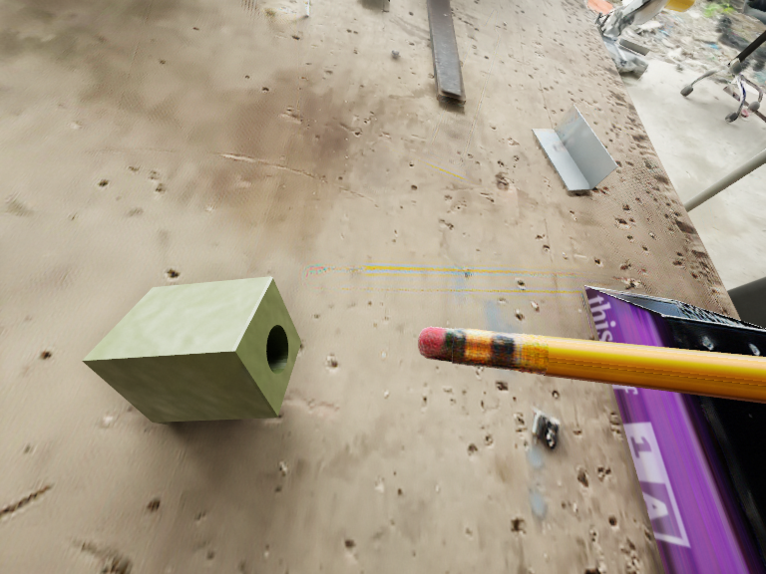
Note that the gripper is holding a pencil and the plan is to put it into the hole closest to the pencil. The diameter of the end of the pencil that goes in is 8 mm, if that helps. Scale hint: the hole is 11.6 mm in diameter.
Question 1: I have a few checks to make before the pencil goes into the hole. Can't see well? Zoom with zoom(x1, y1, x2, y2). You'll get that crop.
zoom(180, 164, 590, 574)
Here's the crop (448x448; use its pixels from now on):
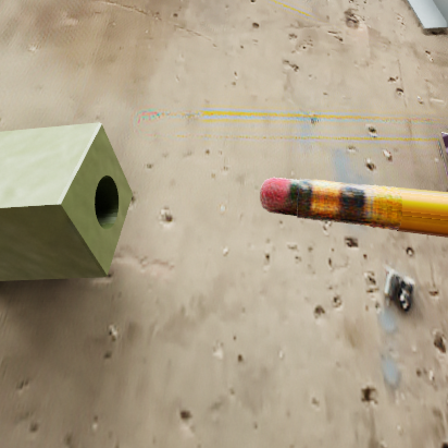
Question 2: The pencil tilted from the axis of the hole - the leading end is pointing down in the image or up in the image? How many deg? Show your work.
Leading end at [260, 193]
30 mm back along its center line: [420, 211]
If it were straight, that would be at [412, 183]
The difference has a component of 27.4 px down in the image
At about 5.38 px/mm, that's 27.4 / 5.38 = 5.1 mm
Its rear end leans asin(5.1 / 30) = 10° that way, so its leading end points up in the image
Answer: up, 10°
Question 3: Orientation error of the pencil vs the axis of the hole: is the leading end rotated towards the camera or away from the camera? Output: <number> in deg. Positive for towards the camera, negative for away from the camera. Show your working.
If it were straight, the pencil would be seen about 89° from end-on
It's seen about 82° from end-on
Its rear end leans 89 - 82 = 7° towards the camera, so its leading end points away from the camera
Answer: -7
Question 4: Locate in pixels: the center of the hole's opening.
[107, 202]
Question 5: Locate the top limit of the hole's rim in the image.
[107, 175]
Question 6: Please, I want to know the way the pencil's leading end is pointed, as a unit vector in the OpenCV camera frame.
[-0.96, -0.06, 0.26]
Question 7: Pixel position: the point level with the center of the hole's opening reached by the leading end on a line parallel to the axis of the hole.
[106, 203]
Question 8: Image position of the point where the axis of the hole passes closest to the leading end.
[259, 192]
